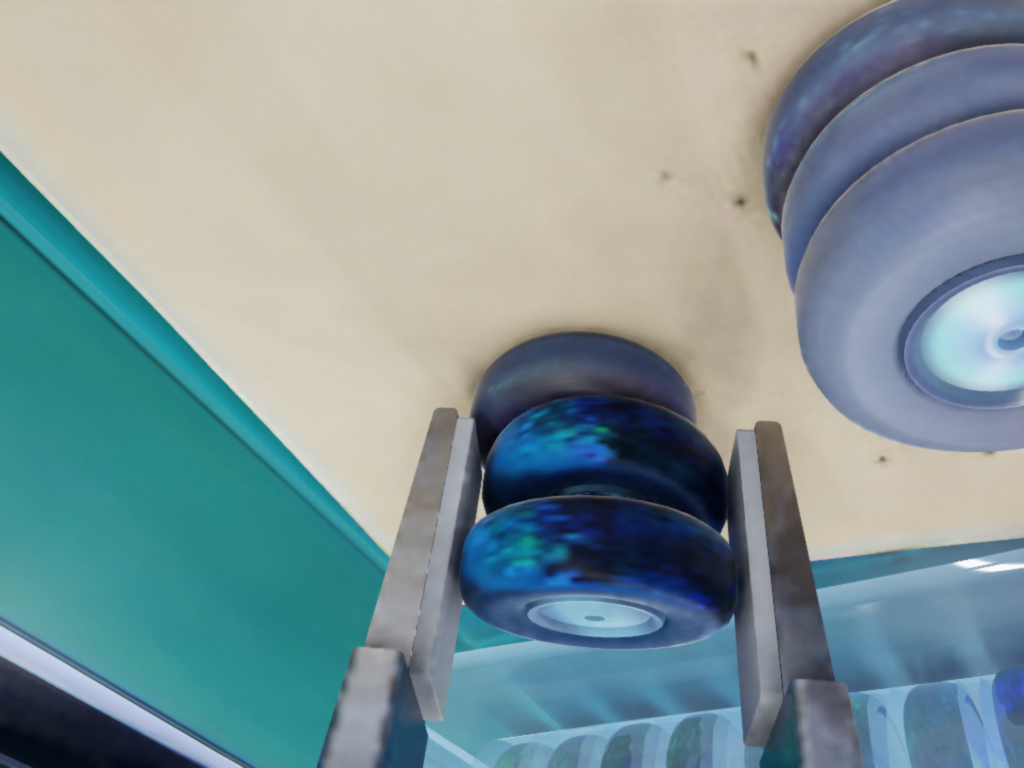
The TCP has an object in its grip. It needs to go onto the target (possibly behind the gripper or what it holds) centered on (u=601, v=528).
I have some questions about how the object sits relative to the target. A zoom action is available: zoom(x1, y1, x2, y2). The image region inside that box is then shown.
zoom(350, 230, 820, 700)
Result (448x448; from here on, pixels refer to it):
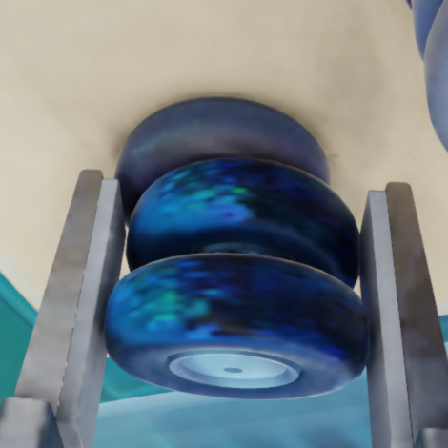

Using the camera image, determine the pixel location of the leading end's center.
[237, 292]

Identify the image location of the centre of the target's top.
[239, 284]

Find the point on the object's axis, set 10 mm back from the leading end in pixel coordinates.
[234, 349]

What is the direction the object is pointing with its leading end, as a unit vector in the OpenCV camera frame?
[0.09, -0.87, 0.48]

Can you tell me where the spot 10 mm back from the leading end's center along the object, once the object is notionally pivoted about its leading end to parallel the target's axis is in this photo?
[233, 343]

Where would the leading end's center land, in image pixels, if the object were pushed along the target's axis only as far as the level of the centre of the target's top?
[239, 259]

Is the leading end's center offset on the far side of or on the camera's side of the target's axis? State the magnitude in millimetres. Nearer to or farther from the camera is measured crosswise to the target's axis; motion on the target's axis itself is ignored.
Camera's side, 8 mm

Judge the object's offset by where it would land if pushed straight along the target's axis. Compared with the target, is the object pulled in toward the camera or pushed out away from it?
Pulled in

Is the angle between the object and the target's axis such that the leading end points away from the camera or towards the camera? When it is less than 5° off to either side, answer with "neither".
Towards

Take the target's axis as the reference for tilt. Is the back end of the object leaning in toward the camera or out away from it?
away

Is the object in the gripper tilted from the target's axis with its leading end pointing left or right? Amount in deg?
Left, 1°

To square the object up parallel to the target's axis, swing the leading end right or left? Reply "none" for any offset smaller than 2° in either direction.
none

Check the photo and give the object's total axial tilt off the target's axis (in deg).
14°
